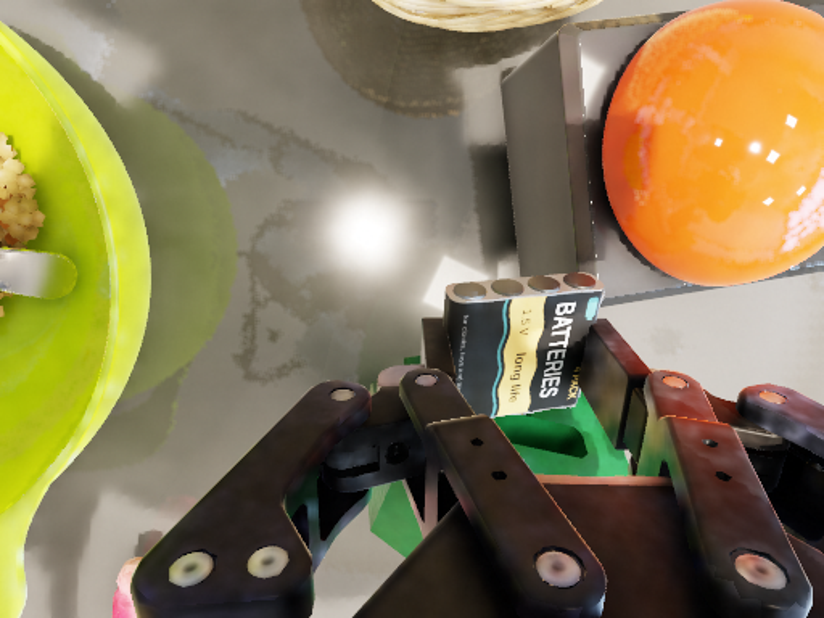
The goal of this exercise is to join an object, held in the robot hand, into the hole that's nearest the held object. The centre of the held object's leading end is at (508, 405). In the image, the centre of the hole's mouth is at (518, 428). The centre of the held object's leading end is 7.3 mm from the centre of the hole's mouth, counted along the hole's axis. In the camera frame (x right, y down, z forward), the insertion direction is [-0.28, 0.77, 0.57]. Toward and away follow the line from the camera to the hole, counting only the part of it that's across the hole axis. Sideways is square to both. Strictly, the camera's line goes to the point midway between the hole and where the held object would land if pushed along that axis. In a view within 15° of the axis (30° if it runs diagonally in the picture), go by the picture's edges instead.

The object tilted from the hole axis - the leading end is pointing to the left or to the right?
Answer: Right
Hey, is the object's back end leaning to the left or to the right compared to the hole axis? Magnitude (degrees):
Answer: 16° left
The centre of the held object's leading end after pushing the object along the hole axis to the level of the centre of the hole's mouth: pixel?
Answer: (499, 420)
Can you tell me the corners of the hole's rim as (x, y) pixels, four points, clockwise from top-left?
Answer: (447, 398), (580, 428), (590, 460), (449, 430)
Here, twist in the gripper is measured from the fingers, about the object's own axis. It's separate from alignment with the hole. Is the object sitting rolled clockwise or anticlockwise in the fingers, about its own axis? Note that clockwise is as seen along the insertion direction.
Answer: Anticlockwise
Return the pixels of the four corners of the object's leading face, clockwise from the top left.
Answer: (434, 402), (565, 385), (581, 407), (444, 427)
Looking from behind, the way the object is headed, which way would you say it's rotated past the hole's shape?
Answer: Counterclockwise.
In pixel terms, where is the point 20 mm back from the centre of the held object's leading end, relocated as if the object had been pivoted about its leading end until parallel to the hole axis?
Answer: (534, 359)
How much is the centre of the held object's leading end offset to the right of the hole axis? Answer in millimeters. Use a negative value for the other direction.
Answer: -6.4
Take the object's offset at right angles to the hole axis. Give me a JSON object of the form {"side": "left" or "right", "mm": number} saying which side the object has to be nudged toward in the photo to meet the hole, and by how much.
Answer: {"side": "right", "mm": 6.4}
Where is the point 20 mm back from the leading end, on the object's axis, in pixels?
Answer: (516, 353)
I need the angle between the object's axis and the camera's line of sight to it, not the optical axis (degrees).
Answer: 51
